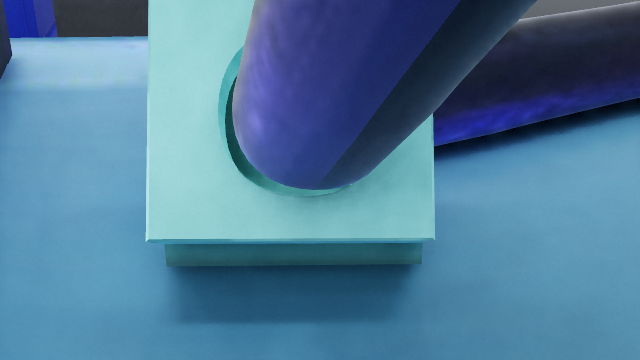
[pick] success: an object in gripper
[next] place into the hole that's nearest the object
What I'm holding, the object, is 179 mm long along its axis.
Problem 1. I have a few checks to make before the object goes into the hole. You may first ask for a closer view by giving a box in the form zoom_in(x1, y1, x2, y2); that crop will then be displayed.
zoom_in(140, 0, 490, 350)
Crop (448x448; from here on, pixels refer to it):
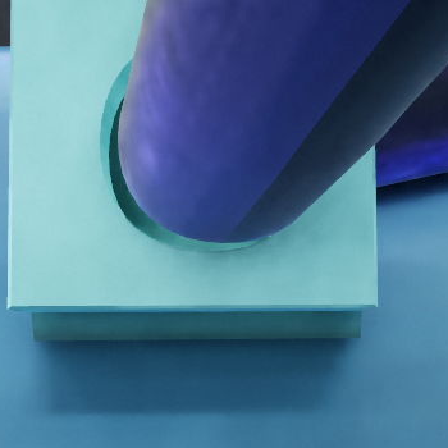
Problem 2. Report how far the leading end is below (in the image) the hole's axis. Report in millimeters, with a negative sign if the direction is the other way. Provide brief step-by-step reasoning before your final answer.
Leading end at (220, 143), hole at (209, 140)
Gap along the axis ≈ 11.3 mm
Pushed straight in, it lands at (221, 154)
Its miss has a component of 14.0 px down in the image
Scale that way ≈ 5.88 px/mm
Offset = 14.0 / 5.88 = 2.4 mm
So: +2.4
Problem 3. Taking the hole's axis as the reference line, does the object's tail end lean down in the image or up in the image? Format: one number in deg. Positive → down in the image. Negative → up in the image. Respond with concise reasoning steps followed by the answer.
Leading end at (220, 143)
50 mm back along its center line: (285, 29)
If it were straight, that would be at (218, 73)
The difference has a component of 45.4 px up in the image
At about 8.4 px/mm, that's 45.4 / 8.4 = 5.4 mm
Its tail end leans asin(5.4 / 50) = 6° that way, so its leading end points down in the image
So: -6
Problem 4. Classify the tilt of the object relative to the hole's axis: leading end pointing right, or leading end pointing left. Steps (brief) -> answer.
Leading end at (220, 143)
50 mm back along its center line: (285, 29)
If it were straight, that would be at (218, 73)
The difference has a component of 67.1 px right
At about 8.55 px/mm, that's 67.1 / 8.55 = 7.8 mm
Its tail end leans asin(7.8 / 50) = 9° that way, so its leading end points left
So: left
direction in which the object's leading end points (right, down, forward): [-0.16, 0.20, 0.97]
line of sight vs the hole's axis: 10°
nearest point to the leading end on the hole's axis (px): (208, 128)
